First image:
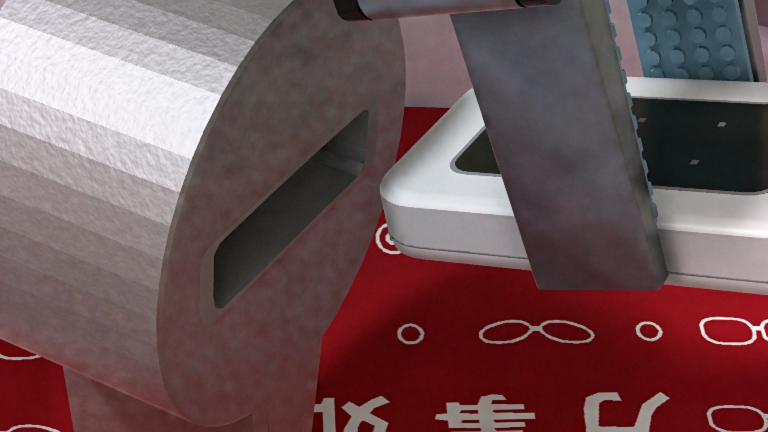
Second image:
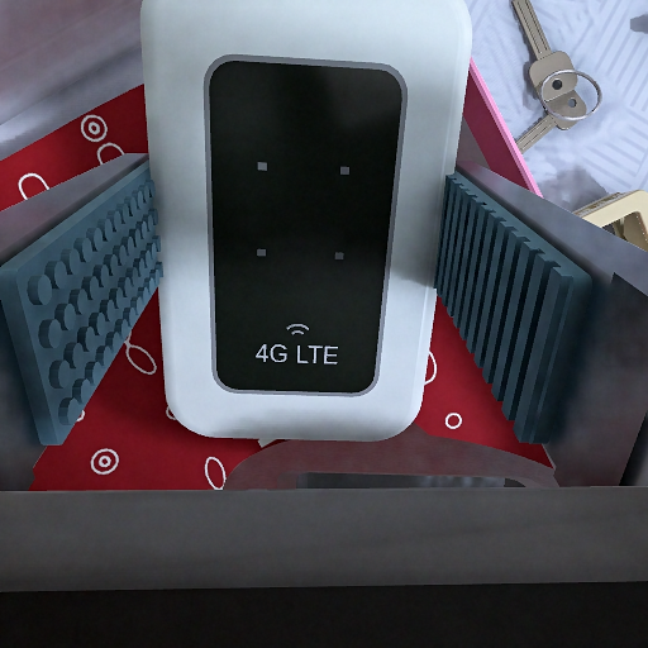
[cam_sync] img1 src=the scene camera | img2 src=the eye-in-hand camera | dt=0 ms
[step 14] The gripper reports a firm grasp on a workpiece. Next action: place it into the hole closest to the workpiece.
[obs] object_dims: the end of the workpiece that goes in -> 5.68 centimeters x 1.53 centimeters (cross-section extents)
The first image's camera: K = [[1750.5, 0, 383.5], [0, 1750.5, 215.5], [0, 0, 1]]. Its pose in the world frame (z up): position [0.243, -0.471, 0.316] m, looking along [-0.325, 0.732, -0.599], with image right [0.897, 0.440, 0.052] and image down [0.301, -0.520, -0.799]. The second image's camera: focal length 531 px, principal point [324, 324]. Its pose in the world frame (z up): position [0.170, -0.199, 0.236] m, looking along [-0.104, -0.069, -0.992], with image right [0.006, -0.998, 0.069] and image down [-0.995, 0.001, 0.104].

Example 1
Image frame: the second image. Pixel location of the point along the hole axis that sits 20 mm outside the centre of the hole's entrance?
[420, 407]

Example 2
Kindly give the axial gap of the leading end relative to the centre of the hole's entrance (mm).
14.0 mm

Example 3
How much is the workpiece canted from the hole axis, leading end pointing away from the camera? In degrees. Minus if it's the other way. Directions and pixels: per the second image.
16

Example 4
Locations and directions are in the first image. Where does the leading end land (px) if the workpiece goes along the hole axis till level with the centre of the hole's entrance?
[369, 136]

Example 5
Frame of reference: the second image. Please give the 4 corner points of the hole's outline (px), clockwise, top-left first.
[295, 472], [517, 478], [546, 505], [295, 499]

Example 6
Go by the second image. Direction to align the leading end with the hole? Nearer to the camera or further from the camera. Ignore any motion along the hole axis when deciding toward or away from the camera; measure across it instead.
Further

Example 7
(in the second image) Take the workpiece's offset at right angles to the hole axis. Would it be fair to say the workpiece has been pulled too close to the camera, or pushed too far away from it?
pulled

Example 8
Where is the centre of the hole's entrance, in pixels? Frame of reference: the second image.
[414, 488]

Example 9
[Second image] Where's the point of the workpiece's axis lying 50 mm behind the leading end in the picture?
[301, 215]

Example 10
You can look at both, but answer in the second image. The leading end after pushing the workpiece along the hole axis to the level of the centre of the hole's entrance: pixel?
[291, 483]

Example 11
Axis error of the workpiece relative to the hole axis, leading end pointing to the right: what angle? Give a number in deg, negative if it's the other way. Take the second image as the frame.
-1

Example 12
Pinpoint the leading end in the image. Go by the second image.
[294, 426]

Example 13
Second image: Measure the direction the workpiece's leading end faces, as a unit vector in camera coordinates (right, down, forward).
[-0.05, 0.93, 0.38]

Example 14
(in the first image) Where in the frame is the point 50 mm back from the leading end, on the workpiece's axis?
[662, 175]

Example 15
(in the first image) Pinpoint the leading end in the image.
[430, 158]

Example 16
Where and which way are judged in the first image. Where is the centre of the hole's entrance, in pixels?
[295, 205]

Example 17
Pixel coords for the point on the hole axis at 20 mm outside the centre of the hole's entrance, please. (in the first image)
[385, 239]

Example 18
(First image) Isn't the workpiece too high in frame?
Yes

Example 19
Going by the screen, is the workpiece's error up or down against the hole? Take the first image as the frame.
The error is up on the screen.
